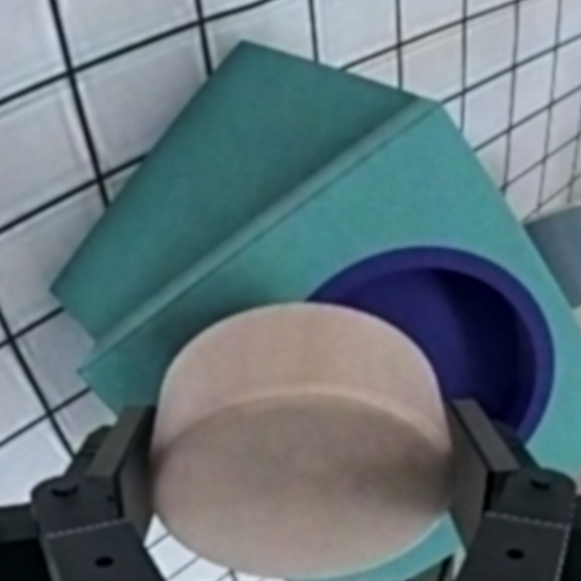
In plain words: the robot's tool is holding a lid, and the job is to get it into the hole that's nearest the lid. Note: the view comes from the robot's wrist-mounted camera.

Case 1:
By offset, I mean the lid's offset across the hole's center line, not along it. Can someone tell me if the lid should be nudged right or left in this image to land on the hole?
It should be nudged right.

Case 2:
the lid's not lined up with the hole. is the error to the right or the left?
to the left

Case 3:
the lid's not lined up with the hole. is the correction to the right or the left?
to the right

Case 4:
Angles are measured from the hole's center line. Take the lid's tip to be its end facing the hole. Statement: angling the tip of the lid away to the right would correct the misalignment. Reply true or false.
false

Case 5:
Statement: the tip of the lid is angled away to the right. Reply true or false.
true

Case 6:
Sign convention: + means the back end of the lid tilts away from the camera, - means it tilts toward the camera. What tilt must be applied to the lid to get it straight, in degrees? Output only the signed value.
-15

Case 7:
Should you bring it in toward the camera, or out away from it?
Out away from it

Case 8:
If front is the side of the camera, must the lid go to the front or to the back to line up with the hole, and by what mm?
To the back, 12.9 mm.

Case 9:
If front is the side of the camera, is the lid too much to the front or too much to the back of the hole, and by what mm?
Too much to the front, 12.9 mm.
